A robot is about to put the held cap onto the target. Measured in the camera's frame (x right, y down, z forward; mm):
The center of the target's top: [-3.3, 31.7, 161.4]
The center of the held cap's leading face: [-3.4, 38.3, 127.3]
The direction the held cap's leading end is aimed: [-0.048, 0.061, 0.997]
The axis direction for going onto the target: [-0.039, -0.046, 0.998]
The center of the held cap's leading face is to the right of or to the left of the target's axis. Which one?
left
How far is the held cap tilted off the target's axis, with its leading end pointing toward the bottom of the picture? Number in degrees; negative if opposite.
+6.1
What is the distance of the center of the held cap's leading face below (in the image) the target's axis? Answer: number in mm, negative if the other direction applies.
+5.0
